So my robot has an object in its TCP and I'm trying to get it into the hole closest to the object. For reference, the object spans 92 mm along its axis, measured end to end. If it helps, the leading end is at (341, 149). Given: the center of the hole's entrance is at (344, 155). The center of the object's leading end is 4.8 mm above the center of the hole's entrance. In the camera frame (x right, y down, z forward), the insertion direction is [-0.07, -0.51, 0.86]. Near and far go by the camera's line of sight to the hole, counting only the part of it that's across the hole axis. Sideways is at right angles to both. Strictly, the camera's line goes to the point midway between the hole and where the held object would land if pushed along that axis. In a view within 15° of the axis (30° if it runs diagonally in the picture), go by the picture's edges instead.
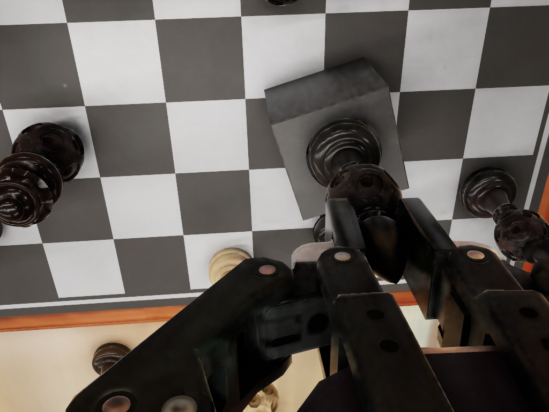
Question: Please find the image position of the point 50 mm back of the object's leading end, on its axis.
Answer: (364, 209)
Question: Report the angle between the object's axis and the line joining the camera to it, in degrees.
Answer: 25.6°
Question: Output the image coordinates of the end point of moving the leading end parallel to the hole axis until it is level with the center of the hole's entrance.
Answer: (339, 145)
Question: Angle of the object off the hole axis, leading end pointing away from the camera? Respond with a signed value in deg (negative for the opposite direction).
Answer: 1.3
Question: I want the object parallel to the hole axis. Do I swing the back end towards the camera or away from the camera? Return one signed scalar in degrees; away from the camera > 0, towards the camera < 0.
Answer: 1.3
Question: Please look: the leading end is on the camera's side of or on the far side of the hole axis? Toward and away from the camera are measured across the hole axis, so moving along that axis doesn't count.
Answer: Camera's side
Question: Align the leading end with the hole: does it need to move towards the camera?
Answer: No
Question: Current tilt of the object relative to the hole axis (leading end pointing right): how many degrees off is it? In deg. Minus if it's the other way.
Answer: 1.3
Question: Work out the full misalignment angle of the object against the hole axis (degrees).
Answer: 1.9°
